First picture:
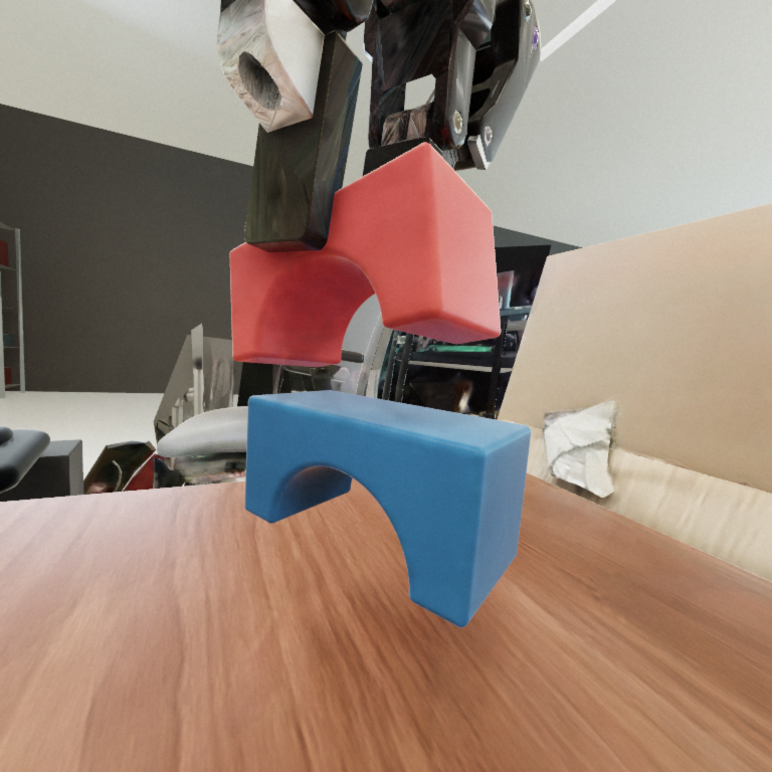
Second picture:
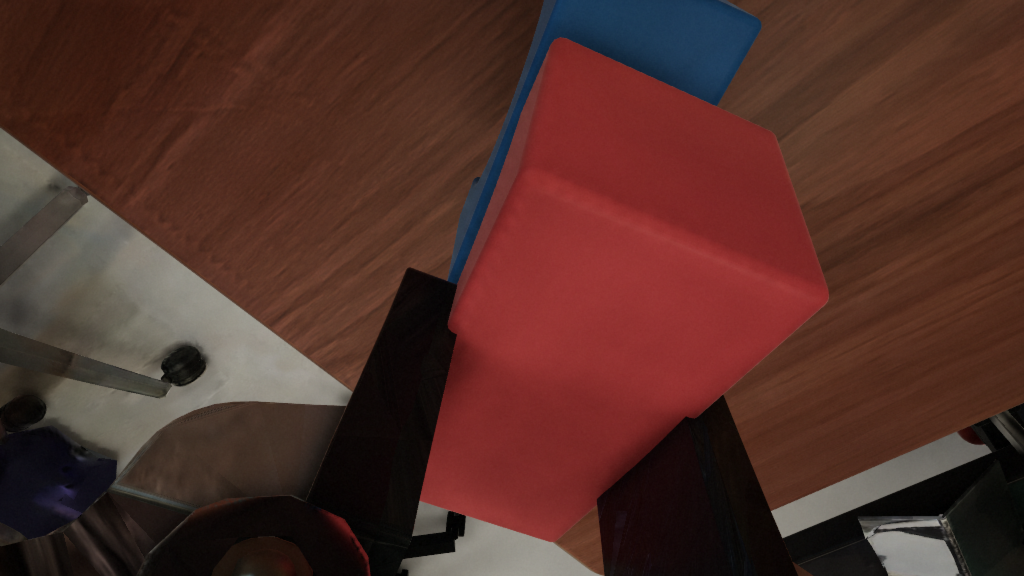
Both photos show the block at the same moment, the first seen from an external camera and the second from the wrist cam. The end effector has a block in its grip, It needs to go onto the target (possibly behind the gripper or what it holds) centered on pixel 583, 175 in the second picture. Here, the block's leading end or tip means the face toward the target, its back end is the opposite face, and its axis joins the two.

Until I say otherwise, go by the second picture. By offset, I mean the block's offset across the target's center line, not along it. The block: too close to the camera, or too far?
Too far
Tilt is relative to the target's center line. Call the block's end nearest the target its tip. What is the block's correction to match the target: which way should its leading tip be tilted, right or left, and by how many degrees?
Left, 9 degrees
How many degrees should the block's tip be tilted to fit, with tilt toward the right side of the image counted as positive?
-9°
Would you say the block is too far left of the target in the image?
Yes
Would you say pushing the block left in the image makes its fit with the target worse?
Yes
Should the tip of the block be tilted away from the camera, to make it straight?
Yes
